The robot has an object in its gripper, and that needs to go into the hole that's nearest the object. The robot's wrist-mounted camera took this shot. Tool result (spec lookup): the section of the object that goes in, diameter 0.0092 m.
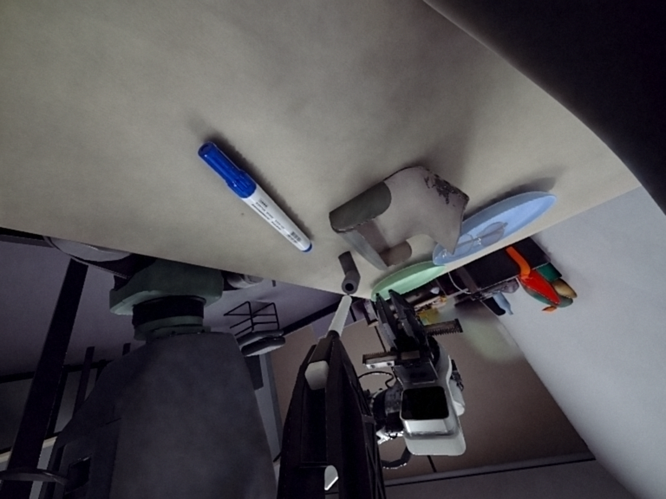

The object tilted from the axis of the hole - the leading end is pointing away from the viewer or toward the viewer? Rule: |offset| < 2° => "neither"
Away
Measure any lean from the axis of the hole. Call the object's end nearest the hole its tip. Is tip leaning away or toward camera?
away
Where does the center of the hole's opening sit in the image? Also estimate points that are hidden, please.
[349, 287]
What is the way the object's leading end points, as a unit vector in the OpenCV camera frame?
[0.21, -0.14, 0.97]
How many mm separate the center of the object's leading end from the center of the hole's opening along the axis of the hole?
Hard to tell from this far: probably 5 to 29 mm. A closer look would help.
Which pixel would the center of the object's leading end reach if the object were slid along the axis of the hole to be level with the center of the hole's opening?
[351, 288]
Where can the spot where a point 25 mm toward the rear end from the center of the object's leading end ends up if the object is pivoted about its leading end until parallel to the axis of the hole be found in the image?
[343, 310]
